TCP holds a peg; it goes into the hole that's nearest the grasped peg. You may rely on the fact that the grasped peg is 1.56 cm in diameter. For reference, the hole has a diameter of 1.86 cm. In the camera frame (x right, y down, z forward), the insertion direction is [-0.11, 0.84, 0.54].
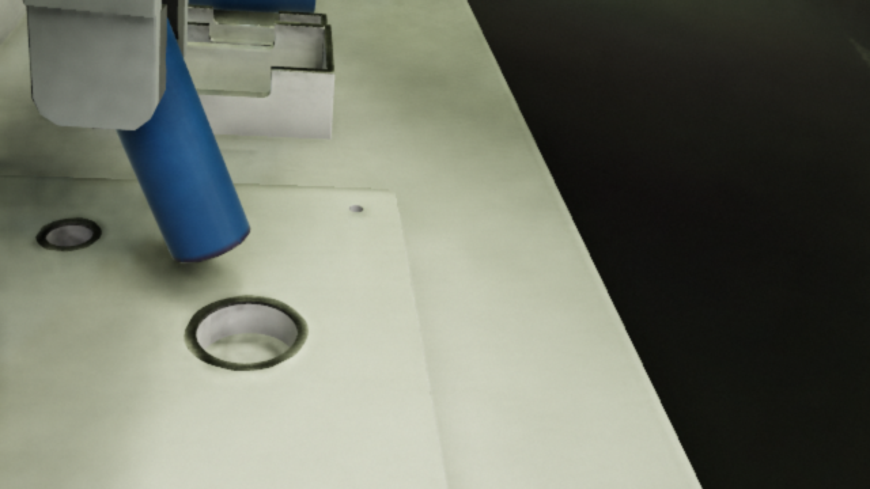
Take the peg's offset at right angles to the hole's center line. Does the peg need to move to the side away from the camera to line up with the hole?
No
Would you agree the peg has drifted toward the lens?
No
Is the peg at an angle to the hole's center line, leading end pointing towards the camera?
yes
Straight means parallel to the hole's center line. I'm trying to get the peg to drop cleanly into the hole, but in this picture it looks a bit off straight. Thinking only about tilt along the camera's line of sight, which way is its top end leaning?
Away from the camera
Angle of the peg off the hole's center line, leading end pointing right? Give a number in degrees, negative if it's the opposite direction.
20
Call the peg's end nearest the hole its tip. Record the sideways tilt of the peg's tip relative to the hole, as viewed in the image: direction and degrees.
Right, 20°
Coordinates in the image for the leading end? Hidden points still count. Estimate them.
[212, 244]
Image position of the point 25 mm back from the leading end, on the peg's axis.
[161, 122]
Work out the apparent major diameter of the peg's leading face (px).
84 px
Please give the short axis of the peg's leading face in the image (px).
28 px
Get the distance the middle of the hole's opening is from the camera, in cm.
17.0 cm
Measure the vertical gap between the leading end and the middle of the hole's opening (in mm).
11 mm
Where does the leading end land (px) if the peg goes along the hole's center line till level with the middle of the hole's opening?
[213, 290]
